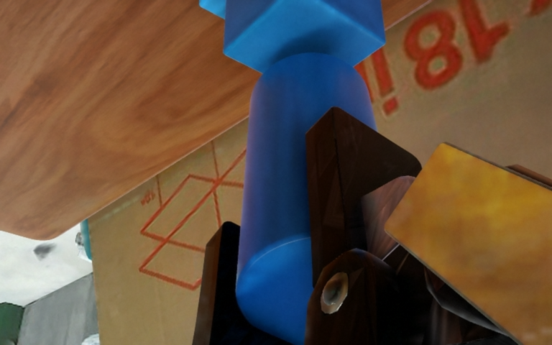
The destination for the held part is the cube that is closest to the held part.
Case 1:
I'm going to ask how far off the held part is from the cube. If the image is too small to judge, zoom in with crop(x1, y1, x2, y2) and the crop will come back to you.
crop(140, 0, 430, 290)
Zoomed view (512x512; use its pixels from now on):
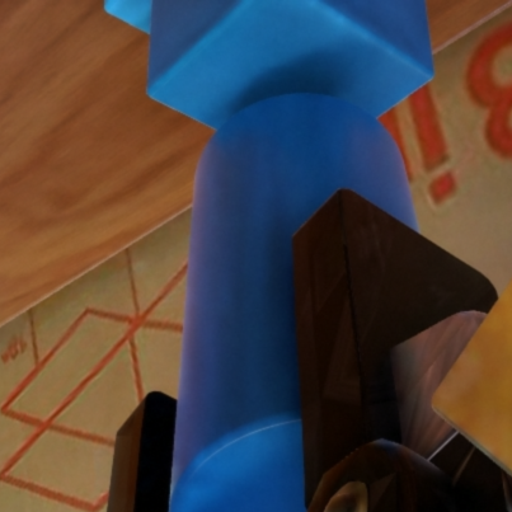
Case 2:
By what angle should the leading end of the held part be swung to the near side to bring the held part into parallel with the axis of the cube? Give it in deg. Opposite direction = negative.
+22
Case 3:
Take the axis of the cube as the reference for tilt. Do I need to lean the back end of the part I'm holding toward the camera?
No.
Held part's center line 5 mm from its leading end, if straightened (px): [300, 216]
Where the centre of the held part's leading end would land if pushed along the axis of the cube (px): [297, 118]
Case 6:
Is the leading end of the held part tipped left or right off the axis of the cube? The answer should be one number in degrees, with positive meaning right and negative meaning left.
-1
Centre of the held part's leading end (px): [299, 186]
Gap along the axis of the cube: 12 mm
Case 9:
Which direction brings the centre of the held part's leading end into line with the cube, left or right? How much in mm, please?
1 mm left
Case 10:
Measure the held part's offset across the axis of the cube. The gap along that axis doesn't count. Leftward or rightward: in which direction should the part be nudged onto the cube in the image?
Leftward
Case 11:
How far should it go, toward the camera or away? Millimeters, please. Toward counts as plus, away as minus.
+7 mm
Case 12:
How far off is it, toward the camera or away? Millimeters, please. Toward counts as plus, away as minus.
-7 mm
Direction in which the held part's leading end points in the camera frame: [0.01, -0.62, 0.78]
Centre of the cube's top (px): [289, 87]
